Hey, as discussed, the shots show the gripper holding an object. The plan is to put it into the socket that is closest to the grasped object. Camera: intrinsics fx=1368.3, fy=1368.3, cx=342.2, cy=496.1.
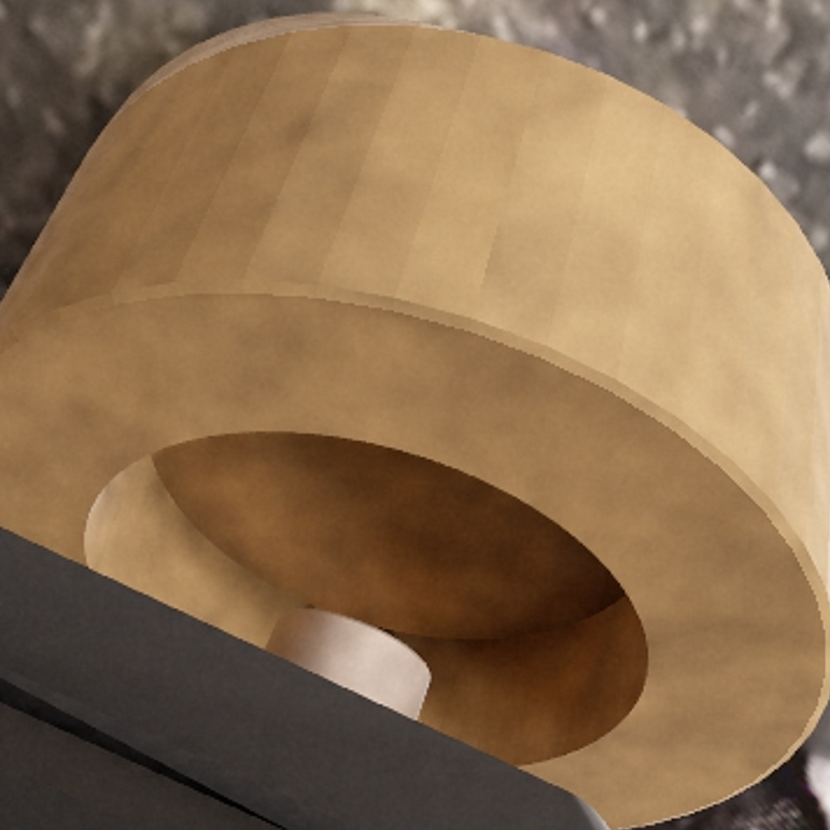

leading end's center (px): [354, 648]
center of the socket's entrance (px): [357, 625]
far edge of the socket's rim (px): [321, 748]
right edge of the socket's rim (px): [634, 707]
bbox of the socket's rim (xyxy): [86, 431, 648, 770]
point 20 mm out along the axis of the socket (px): [316, 763]
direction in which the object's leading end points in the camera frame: [0.36, -0.83, 0.43]
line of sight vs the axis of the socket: 58.6°
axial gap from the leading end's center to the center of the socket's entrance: 10.4 mm
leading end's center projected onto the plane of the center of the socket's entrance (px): [375, 577]
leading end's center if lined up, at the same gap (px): [336, 694]
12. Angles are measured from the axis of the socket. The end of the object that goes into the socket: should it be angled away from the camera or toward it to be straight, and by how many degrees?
Away from the camera, 10.5°
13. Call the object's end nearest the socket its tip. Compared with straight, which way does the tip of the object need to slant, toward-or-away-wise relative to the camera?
Away from the camera
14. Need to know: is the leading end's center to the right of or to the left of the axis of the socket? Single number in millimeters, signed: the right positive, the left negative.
0.5
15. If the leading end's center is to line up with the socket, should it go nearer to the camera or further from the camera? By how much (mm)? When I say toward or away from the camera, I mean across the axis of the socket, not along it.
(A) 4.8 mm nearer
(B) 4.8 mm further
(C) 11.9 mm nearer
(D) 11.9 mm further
D
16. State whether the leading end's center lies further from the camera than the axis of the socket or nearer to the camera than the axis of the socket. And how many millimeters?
nearer, 11.9 mm
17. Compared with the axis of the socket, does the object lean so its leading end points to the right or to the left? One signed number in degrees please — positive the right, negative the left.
5.4
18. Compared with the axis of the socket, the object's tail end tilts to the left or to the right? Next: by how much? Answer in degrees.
left, 5.4°
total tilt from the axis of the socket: 11.8°
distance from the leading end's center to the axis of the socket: 11.9 mm
